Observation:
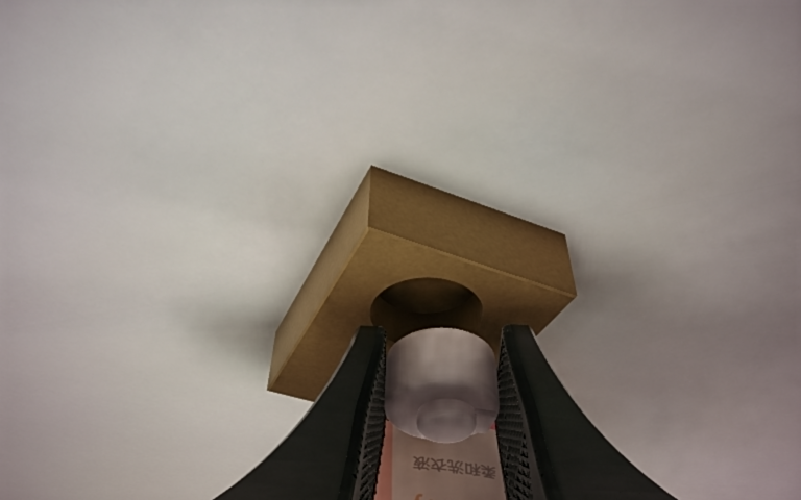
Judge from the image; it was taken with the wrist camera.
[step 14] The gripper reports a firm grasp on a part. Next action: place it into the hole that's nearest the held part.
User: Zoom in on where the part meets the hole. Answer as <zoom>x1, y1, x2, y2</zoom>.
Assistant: <zoom>330, 240, 570, 480</zoom>
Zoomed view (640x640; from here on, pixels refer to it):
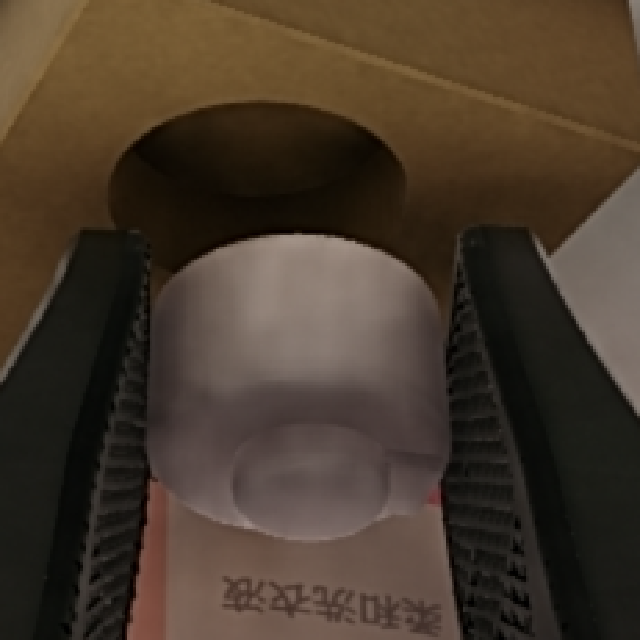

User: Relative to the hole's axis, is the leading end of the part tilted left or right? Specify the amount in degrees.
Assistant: 0 degrees

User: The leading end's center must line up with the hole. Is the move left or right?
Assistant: Left

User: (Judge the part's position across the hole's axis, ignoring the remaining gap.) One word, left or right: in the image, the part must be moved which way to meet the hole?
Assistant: left

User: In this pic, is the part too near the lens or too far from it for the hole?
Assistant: Too far

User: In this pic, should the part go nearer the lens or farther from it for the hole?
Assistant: Nearer

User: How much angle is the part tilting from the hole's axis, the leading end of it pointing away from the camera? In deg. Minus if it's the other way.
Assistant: 0
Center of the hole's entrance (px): (257, 200)
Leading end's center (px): (294, 316)
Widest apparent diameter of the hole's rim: 302 px
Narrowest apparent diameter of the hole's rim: 187 px
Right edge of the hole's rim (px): (409, 197)
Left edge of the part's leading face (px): (150, 318)
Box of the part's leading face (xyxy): [150, 228, 440, 396]
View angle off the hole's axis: 52 degrees
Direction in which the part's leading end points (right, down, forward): [0.02, -0.73, 0.69]
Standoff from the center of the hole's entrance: 9.5 mm
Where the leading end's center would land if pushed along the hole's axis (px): (292, 229)
